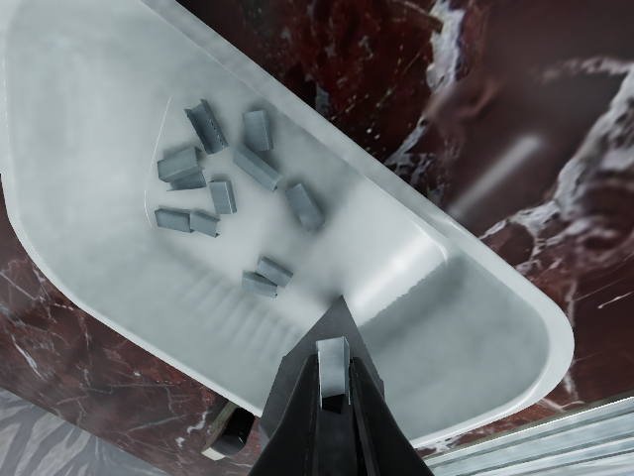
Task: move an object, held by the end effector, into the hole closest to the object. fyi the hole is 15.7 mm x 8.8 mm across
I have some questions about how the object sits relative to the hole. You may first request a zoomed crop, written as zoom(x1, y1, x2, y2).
zoom(240, 326, 390, 476)
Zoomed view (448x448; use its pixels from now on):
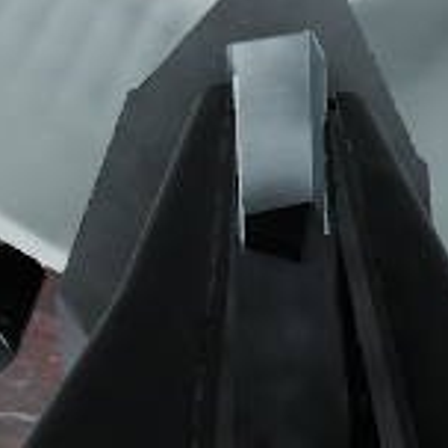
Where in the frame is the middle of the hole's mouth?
(260, 218)
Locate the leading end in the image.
(280, 224)
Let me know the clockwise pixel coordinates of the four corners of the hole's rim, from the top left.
(217, 176), (312, 201), (308, 265), (205, 237)
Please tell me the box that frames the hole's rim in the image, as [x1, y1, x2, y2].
[205, 176, 312, 265]
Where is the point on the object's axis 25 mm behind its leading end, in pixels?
(275, 78)
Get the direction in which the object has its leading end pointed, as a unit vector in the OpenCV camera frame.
[0.04, 0.98, 0.21]
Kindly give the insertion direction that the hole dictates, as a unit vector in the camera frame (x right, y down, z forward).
[-0.07, 0.89, 0.45]
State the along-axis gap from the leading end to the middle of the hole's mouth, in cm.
0.43 cm
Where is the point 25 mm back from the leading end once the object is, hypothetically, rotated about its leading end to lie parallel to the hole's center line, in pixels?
(300, 119)
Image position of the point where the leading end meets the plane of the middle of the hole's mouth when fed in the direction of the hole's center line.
(277, 239)
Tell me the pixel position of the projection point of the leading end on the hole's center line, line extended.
(263, 203)
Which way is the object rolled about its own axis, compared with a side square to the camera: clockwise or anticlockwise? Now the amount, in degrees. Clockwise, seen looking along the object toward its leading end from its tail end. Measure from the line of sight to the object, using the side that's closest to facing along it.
anticlockwise, 14°
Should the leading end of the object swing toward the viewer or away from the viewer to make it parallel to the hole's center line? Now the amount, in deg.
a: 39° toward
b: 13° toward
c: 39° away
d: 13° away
d
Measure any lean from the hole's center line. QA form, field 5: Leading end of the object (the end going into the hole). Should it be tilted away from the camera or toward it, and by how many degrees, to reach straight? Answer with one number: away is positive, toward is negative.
13°
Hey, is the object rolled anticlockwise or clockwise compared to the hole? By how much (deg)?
anticlockwise, 22°
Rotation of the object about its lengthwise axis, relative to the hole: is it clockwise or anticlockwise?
anticlockwise
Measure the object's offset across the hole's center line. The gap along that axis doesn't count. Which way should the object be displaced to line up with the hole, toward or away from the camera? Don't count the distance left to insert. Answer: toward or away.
away
